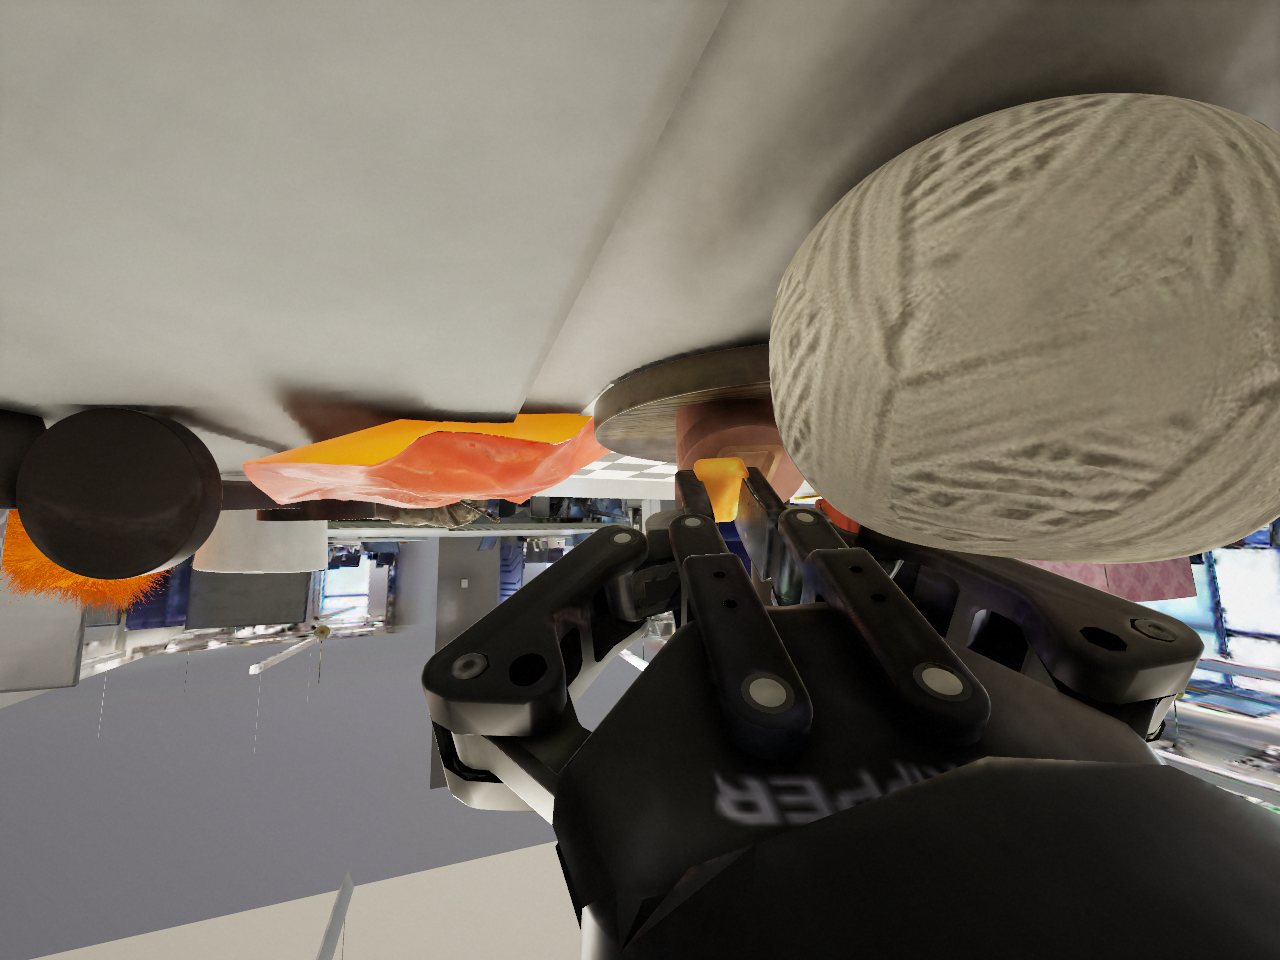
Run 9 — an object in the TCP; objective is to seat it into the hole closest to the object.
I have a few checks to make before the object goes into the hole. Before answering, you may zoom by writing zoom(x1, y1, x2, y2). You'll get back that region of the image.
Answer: zoom(600, 370, 820, 590)
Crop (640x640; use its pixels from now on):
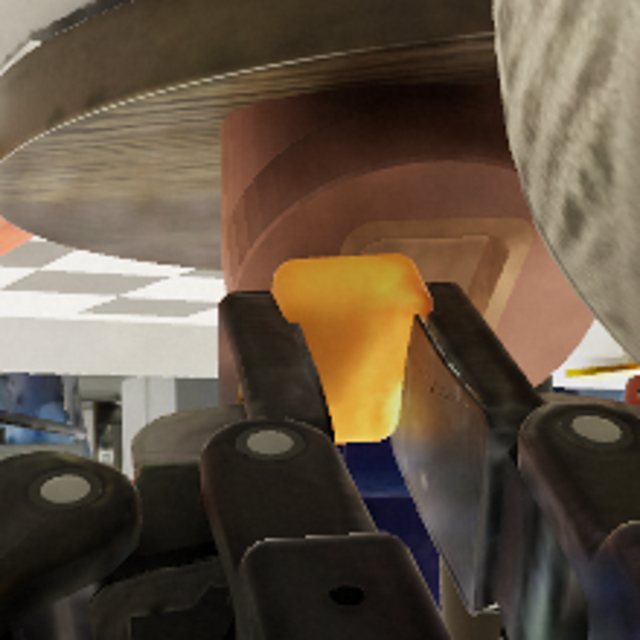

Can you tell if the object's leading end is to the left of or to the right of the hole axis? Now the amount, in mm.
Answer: 10.4 mm left

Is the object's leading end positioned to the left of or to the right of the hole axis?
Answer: Left

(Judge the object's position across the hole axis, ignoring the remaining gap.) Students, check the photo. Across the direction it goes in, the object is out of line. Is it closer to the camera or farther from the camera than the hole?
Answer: Closer

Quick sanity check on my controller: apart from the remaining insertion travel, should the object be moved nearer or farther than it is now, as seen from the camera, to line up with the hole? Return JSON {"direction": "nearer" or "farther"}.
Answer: {"direction": "farther"}

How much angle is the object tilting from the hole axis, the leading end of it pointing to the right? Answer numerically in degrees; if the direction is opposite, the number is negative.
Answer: -3.3

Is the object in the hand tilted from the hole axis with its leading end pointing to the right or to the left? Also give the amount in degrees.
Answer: 3.3° left

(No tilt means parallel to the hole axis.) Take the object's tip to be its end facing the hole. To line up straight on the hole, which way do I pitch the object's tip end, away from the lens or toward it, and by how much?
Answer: Toward the lens, 5.7°
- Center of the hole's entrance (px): (416, 308)
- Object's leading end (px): (330, 320)
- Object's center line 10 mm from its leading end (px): (344, 373)
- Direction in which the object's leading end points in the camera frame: [-0.04, -0.60, 0.80]
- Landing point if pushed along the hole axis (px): (320, 269)
